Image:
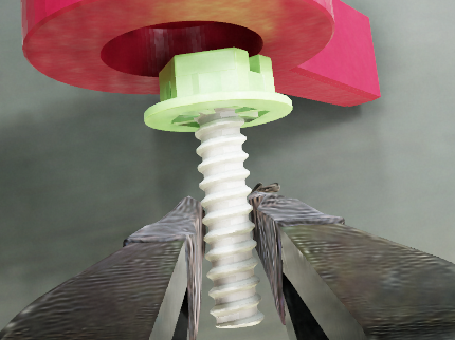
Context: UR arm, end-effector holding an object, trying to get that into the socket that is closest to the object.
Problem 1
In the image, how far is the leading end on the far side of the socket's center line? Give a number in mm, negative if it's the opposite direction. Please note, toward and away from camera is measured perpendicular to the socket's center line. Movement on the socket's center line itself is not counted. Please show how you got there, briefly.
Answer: Leading end at [213, 64], socket at [182, 52]
Gap along the axis ≈ 2.7 mm
Pushed straight in, it lands at [212, 53]
Its miss has a component of 3.9 px farther from the camera
Scale that way ≈ 1.43 px/mm
Offset = 3.9 / 1.43 = 2.7 mm
Answer: 2.7

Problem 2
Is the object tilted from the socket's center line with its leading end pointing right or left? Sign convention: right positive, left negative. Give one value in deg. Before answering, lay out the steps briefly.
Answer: Leading end at [213, 64]
50 mm back along its center line: [233, 280]
If it were straight, that would be at [235, 280]
The difference has a component of 1.3 px left
At about 4.5 px/mm, that's 1.3 / 4.5 = 0.3 mm
Its back end leans asin(0.3 / 50) = 0° that way
Answer: 0

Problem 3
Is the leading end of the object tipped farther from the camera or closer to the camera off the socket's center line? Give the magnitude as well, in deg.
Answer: closer, 2 degrees

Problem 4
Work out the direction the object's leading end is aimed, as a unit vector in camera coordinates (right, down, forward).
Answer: [-0.09, -0.98, 0.15]

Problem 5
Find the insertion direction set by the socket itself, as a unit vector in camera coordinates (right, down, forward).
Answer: [-0.10, -0.98, 0.18]
